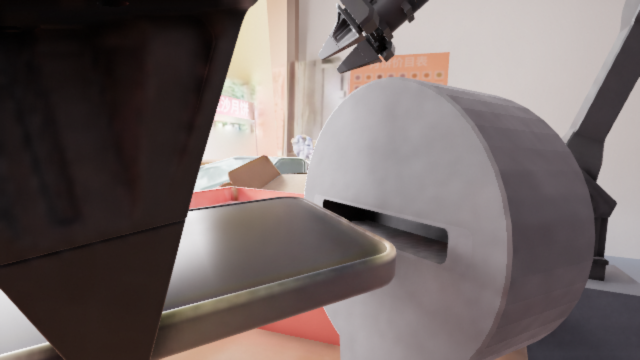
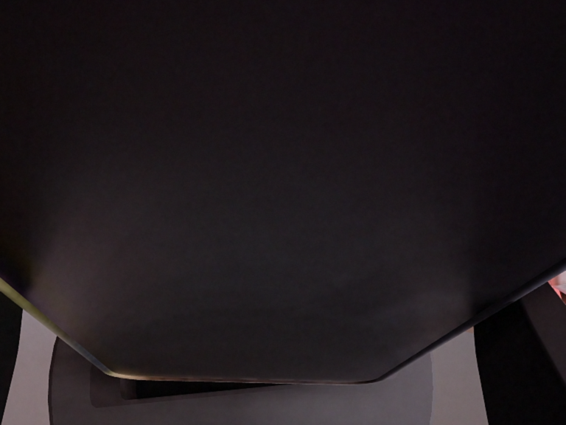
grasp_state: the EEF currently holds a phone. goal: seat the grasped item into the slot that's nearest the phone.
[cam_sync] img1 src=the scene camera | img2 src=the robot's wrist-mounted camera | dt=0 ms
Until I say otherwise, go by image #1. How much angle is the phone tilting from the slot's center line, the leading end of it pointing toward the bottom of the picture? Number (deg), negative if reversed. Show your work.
Leading end at (342, 227)
50 mm back along its center line: (221, 252)
If it were straight, that would be at (221, 237)
The difference has a component of 14.3 px toward the bottom of the picture
At about 2.96 px/mm, that's 14.3 / 2.96 = 4.8 mm
Its tail end leans asin(4.8 / 50) = 6° that way, so its leading end points toward the top of the picture
Final answer: -6

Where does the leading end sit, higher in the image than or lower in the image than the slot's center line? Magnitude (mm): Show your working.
Leading end at (342, 227), slot at (371, 225)
Gap along the axis ≈ 15.6 mm
Pushed straight in, it lands at (372, 225)
Its miss has a component of 0.2 px toward the top of the picture
Scale that way ≈ 2.32 px/mm
Offset = 0.2 / 2.32 = 0.1 mm
Final answer: 0.1 mm higher

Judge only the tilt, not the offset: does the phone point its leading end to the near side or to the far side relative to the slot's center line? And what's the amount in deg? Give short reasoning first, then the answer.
If it were straight, the phone would be seen about 56° from end-on
It's seen about 58° from end-on
Its tail end leans 58 - 56 = 2° to the far side, so its leading end points to the near side
Final answer: 2° to the near side

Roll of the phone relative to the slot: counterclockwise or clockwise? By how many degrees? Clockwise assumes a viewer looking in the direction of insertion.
7° clockwise

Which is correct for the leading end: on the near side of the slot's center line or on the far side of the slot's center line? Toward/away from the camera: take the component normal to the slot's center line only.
Near side

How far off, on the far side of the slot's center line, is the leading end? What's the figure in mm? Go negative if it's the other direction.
-0.6
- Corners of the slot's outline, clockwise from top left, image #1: (323, 198), (448, 229), (446, 266), (322, 222)
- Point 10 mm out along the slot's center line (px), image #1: (352, 226)
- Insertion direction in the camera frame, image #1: [0.86, 0.00, 0.52]
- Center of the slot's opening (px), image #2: (247, 367)
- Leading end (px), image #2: (247, 364)
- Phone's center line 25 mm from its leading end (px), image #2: (249, 347)
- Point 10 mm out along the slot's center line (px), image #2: (248, 365)
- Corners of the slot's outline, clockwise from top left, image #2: (120, 358), (366, 336), (372, 376), (119, 400)
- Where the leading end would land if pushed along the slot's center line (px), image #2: (246, 368)
